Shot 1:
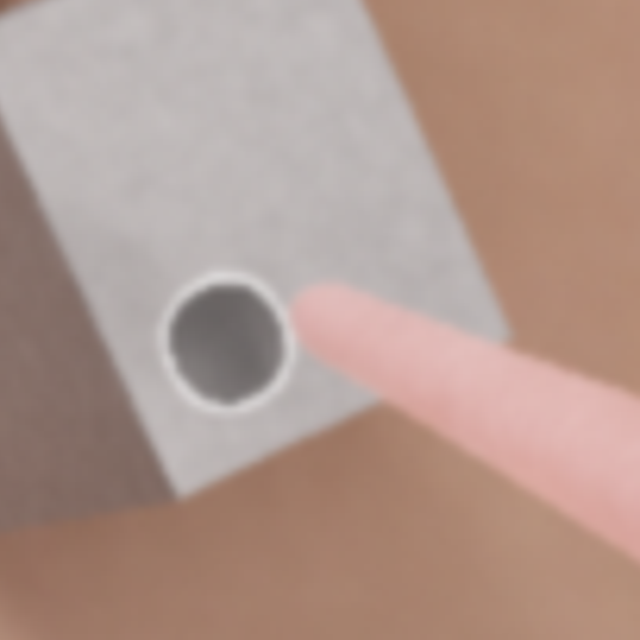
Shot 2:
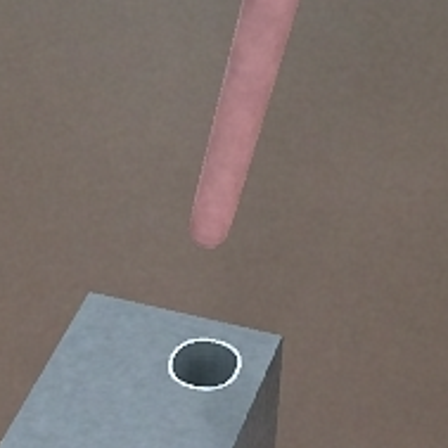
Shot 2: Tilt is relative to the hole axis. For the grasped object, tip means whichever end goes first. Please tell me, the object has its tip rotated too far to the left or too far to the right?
Too far to the left.

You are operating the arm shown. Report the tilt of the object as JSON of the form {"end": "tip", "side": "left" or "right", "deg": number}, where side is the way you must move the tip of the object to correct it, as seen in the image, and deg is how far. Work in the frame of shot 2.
{"end": "tip", "side": "right", "deg": 12.2}

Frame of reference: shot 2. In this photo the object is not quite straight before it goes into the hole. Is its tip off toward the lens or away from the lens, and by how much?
Toward the lens, 3.7°

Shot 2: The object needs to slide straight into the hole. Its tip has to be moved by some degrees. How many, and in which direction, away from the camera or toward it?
3.7 degrees, away from the camera.
